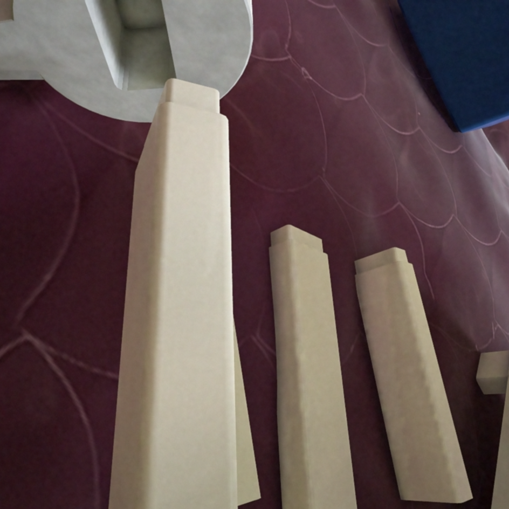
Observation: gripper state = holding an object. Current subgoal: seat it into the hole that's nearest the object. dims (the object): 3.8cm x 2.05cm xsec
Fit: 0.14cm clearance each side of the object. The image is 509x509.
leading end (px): (178, 122)
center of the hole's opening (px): (135, 43)
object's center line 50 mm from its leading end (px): (174, 265)
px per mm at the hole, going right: 3.0
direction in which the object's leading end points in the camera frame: [0.01, -0.91, 0.42]
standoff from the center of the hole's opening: 2.9 cm
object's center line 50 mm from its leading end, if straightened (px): (173, 266)
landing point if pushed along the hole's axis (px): (181, 55)

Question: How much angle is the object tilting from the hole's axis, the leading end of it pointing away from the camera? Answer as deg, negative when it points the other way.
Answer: 0.6

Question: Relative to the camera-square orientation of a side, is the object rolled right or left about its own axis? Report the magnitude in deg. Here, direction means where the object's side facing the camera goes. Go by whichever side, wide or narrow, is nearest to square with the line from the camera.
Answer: right, 14.6 degrees

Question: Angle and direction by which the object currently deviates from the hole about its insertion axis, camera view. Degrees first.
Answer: 24.2° clockwise

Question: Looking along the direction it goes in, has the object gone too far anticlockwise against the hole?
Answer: No

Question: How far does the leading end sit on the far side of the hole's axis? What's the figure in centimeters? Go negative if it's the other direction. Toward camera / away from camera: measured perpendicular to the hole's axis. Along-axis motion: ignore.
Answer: 0.3
